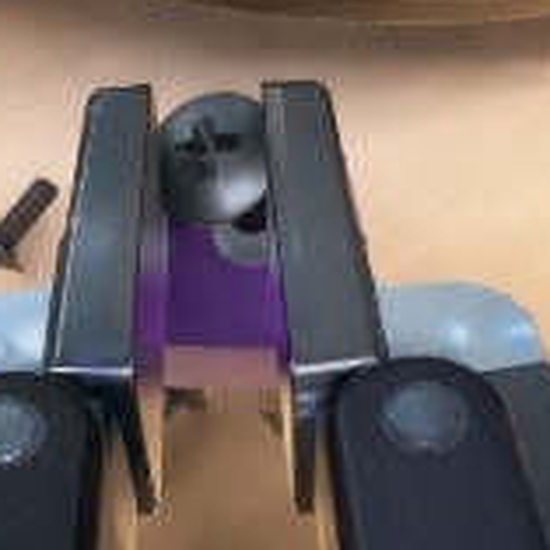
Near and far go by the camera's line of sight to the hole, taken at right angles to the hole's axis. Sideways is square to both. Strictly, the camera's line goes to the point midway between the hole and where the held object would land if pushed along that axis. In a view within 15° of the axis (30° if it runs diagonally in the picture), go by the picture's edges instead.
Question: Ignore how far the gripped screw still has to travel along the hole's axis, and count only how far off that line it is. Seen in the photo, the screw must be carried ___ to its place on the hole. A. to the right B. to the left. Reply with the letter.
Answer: B
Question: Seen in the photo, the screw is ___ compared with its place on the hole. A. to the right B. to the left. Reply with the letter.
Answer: A
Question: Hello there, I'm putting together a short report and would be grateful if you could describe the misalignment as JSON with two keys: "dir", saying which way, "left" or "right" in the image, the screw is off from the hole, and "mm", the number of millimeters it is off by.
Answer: {"dir": "right", "mm": 1.2}
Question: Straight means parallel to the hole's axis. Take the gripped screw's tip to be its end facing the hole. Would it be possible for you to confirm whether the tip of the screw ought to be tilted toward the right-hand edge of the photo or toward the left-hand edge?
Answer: It ought to be tilted toward the left-hand edge.
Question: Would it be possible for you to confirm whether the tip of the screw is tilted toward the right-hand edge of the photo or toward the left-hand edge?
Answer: It is tilted toward the right-hand edge.
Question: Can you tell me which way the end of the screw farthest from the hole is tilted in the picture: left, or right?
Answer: Left
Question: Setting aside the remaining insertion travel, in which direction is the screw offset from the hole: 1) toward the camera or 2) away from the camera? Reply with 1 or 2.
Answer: 1
